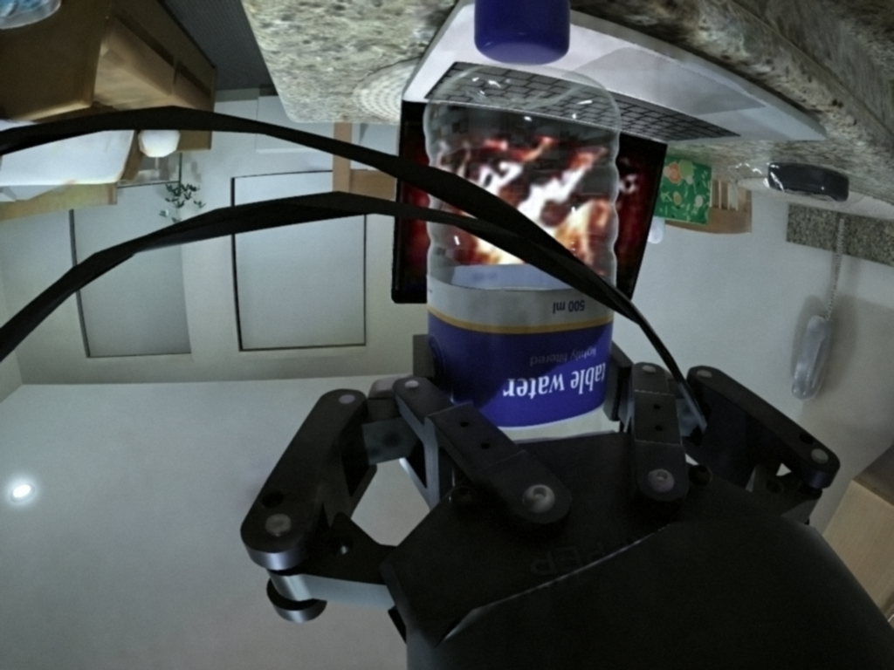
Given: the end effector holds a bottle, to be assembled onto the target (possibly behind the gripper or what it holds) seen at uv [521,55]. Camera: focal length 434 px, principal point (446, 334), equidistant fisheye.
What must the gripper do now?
Swing the bottle's rear end 3° left, pivoting on its leading end. Move the bottle 8.6 mm to the near side. Then slide it straight on.

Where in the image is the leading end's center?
(518, 84)

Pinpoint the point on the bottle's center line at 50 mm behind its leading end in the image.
(520, 227)

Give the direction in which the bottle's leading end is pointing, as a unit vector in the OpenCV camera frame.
[-0.01, -0.96, -0.28]

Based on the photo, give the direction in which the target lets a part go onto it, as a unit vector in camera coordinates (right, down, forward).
[0.05, -0.95, -0.30]

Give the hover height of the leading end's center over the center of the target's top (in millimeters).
8.1 mm

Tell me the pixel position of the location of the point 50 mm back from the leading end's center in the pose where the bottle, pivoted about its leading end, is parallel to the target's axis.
(511, 227)

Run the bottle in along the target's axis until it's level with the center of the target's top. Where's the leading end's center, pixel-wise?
(519, 63)

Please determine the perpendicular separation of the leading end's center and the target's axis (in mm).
8.6 mm
